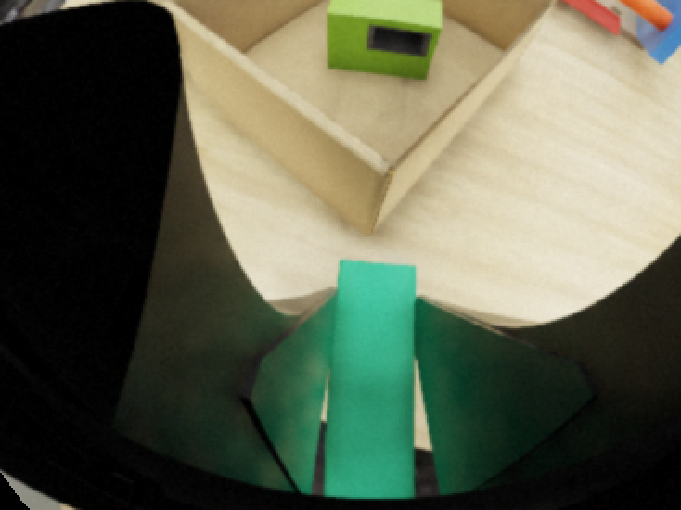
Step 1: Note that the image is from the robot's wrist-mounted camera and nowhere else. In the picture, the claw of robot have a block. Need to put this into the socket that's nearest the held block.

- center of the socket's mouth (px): [398, 41]
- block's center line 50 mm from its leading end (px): [370, 400]
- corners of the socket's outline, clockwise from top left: [373, 27], [427, 35], [421, 55], [371, 47]
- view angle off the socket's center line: 42°
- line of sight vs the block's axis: 69°
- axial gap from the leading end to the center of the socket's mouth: 124 mm
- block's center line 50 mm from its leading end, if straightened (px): [369, 398]
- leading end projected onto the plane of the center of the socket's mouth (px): [398, 41]

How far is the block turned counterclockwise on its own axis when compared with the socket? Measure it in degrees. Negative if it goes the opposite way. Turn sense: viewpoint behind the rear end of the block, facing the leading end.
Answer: 1

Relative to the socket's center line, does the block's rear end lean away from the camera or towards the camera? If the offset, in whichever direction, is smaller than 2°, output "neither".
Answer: towards

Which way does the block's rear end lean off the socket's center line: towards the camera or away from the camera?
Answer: towards

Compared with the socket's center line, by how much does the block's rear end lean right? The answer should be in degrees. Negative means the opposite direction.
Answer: 0
